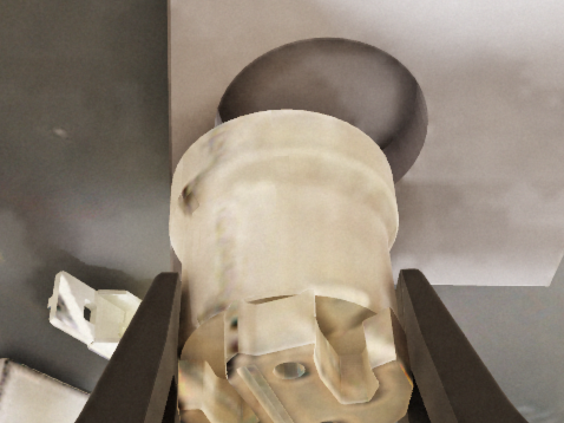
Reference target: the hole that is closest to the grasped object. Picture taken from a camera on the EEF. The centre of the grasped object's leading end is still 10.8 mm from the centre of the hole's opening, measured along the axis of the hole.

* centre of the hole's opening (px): [322, 132]
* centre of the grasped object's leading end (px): [284, 191]
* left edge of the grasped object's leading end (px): [172, 200]
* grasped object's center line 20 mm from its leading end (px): [288, 276]
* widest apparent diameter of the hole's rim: 214 px
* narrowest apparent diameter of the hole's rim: 173 px
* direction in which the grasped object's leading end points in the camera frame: [-0.11, -0.72, 0.69]
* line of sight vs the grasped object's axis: 46°
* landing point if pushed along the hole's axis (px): [281, 154]

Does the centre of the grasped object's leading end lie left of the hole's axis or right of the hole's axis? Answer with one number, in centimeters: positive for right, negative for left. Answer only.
-0.84

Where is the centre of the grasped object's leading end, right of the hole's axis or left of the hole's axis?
left

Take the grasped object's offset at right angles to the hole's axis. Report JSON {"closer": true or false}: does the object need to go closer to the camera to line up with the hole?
{"closer": true}

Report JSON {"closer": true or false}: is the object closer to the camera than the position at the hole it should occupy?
{"closer": false}

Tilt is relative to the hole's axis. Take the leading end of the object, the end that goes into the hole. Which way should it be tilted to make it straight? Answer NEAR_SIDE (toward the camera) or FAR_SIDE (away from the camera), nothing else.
FAR_SIDE

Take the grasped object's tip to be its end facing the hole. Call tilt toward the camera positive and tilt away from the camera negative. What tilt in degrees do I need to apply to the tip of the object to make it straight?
-4°
